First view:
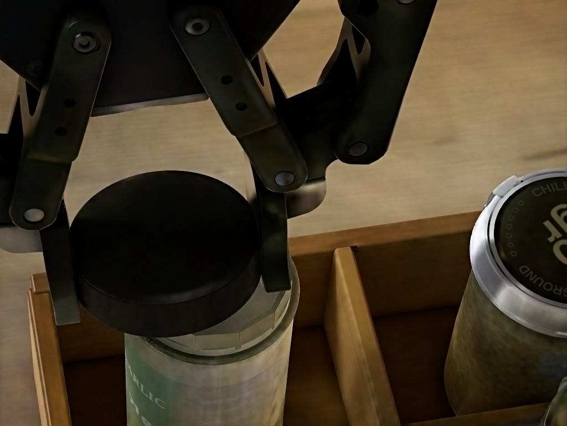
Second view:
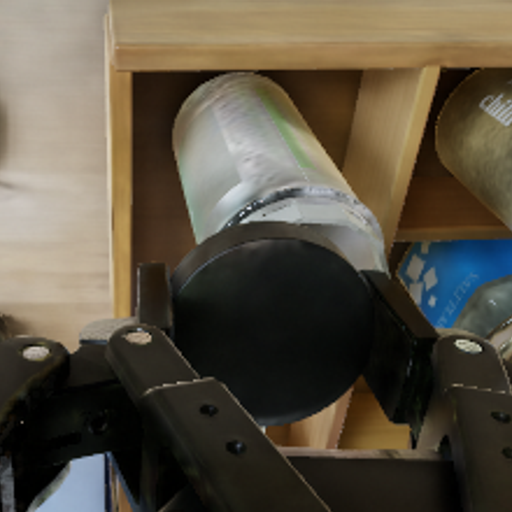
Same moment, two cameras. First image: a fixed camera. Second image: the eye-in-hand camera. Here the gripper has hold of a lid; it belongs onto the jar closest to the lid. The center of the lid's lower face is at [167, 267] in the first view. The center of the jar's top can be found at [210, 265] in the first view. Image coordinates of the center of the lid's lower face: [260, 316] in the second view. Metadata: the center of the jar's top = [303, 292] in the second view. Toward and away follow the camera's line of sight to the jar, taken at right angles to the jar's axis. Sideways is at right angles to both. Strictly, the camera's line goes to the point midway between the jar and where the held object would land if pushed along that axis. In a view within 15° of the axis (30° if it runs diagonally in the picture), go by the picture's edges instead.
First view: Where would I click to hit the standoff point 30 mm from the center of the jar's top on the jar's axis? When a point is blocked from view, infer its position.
[212, 200]

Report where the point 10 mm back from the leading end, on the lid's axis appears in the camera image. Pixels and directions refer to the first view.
[164, 240]

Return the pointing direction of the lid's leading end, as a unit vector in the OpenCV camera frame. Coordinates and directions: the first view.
[0.04, 0.72, 0.69]

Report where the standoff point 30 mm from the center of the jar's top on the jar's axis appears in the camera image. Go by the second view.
[340, 373]

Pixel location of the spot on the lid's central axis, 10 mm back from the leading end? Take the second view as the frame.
[268, 335]

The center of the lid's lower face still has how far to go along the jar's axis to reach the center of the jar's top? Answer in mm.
6.0 mm

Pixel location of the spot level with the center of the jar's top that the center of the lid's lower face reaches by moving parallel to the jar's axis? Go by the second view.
[255, 301]

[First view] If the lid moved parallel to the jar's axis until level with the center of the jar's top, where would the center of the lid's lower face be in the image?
[167, 280]

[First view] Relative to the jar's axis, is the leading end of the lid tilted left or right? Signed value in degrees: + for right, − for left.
5

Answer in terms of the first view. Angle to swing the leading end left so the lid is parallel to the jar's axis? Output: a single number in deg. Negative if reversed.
5

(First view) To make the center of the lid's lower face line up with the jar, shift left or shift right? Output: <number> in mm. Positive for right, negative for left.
11.4

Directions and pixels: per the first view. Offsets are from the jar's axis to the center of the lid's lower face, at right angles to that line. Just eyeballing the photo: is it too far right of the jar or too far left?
It's too far left.

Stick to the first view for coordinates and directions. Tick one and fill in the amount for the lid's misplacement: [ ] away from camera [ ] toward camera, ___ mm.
Toward camera, 4.9 mm

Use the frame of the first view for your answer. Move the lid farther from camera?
Yes

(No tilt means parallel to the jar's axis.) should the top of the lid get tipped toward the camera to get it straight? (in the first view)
yes

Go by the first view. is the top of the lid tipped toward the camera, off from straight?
no

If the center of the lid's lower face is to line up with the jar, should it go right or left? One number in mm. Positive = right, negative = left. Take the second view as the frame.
12.1
